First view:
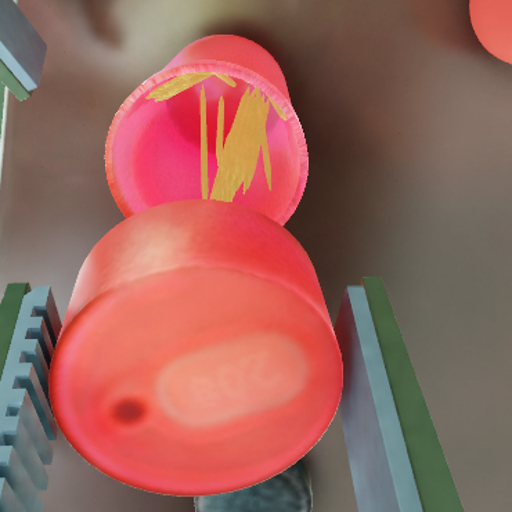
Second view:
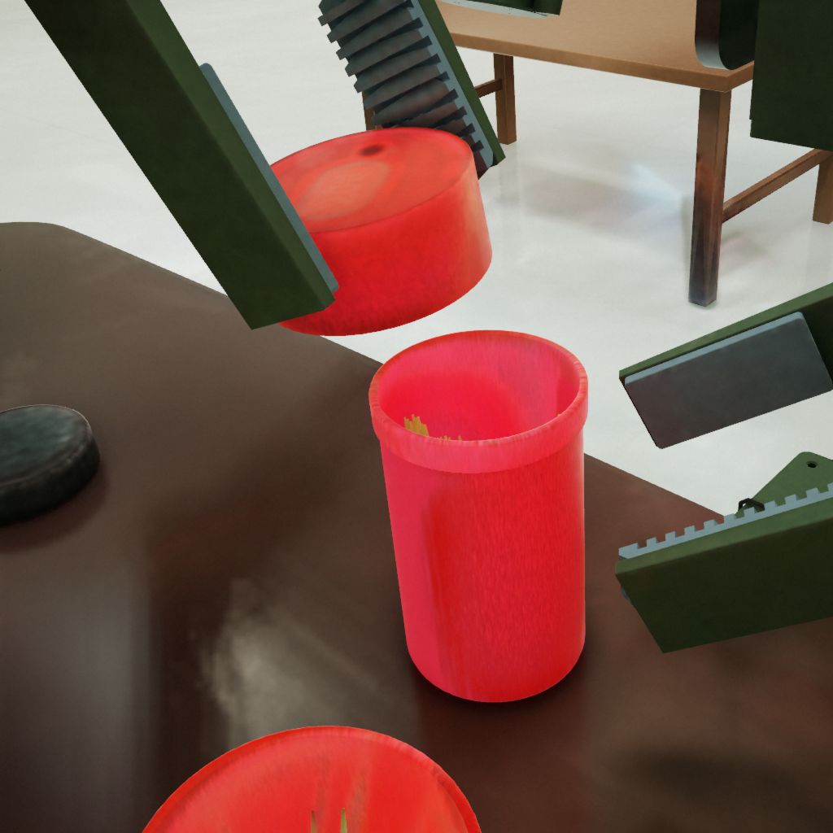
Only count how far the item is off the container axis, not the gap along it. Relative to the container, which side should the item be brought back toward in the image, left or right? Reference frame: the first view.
Left

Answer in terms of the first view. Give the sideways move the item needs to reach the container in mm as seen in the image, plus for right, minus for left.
-5.1 mm

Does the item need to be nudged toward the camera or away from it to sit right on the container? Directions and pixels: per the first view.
Toward it

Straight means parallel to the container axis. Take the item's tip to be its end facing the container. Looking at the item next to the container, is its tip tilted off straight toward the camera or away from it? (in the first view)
Its tip is tilted off toward the camera.

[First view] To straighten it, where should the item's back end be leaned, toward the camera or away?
It should be leaned toward the camera.

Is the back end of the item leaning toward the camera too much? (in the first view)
No

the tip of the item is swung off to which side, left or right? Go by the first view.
left

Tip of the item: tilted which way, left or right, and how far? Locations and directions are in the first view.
6° to the left

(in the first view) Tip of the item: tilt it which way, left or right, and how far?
6° to the right
